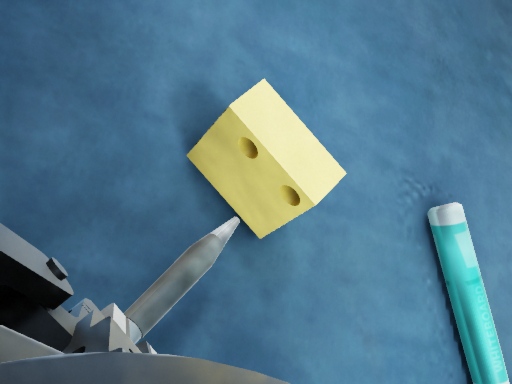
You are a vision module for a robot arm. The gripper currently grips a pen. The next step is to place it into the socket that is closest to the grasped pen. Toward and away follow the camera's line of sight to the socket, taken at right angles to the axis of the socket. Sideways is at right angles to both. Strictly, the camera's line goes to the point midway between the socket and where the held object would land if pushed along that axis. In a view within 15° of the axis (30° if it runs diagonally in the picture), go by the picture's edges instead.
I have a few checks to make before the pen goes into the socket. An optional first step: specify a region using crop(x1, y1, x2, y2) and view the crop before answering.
crop(150, 120, 350, 320)
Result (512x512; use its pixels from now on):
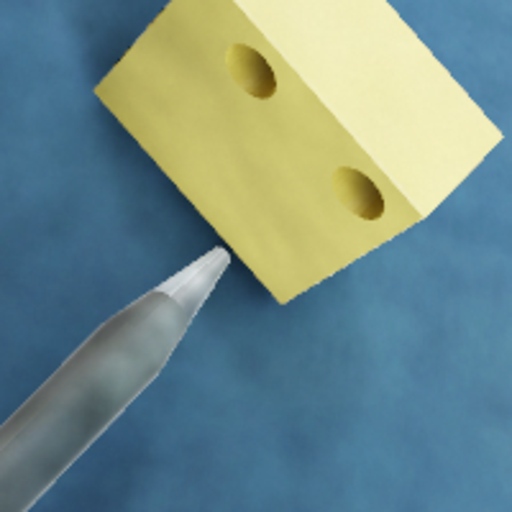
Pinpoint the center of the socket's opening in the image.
(357, 193)
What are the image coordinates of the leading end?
(221, 255)
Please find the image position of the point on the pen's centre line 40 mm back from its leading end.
(35, 445)
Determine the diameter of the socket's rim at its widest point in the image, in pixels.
66 px
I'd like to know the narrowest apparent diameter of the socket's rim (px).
38 px
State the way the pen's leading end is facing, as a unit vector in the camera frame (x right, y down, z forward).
[0.55, -0.55, 0.63]
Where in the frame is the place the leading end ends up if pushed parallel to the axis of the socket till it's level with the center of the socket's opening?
(317, 165)
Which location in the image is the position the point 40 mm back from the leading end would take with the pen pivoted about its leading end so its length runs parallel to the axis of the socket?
(18, 447)
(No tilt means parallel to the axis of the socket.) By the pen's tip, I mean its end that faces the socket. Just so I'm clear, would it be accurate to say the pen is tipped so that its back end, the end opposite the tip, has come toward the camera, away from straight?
Yes
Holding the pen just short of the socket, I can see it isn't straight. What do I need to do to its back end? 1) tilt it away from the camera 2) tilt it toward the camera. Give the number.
1
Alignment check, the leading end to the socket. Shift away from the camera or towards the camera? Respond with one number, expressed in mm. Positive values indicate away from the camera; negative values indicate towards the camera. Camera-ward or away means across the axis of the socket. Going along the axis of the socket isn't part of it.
-2
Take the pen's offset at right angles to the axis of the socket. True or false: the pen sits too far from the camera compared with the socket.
True
